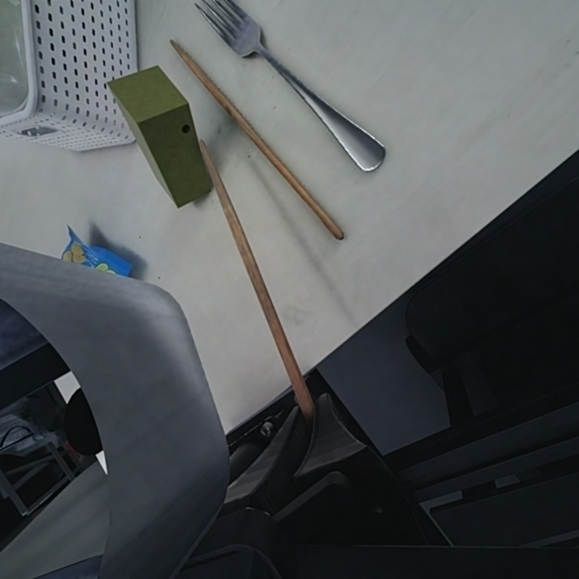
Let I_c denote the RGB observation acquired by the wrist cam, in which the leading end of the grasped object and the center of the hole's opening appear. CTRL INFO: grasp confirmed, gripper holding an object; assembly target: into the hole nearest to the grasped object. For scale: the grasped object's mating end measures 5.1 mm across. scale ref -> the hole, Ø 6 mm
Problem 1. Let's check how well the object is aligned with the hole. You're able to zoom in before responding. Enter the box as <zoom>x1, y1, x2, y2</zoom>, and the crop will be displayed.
<zoom>140, 80, 240, 180</zoom>
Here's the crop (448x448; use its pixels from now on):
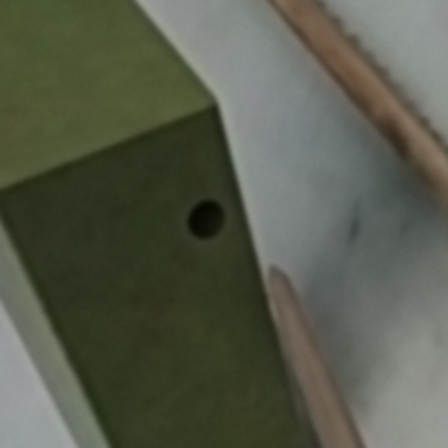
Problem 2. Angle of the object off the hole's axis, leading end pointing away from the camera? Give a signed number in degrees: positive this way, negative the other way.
9
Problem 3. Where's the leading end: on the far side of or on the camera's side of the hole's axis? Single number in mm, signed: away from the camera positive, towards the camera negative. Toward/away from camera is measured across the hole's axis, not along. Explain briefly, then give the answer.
Leading end at (272, 268), hole at (206, 220)
Gap along the axis ≈ 8.8 mm
Pushed straight in, it lands at (242, 230)
Its miss has a component of 31.8 px away from the camera
Scale that way ≈ 5.71 px/mm
Offset = 31.8 / 5.71 = 5.6 mm
Answer: 5.6
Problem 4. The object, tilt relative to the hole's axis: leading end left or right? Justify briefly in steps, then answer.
Leading end at (272, 268)
30 mm back along its center line: (328, 409)
If it were straight, that would be at (379, 401)
The difference has a component of 44.1 px left
At about 6.7 px/mm, that's 44.1 / 6.7 = 6.6 mm
Its rear end leans asin(6.6 / 30) = 13° that way, so its leading end points right
Answer: Right
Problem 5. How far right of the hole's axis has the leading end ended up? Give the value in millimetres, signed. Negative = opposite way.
3.3
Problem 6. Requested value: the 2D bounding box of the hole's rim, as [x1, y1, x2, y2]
[188, 200, 224, 238]
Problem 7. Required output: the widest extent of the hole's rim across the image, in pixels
40 px
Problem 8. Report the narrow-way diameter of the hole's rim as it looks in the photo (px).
35 px
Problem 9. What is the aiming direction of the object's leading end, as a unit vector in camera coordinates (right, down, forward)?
[-0.38, -0.87, 0.31]
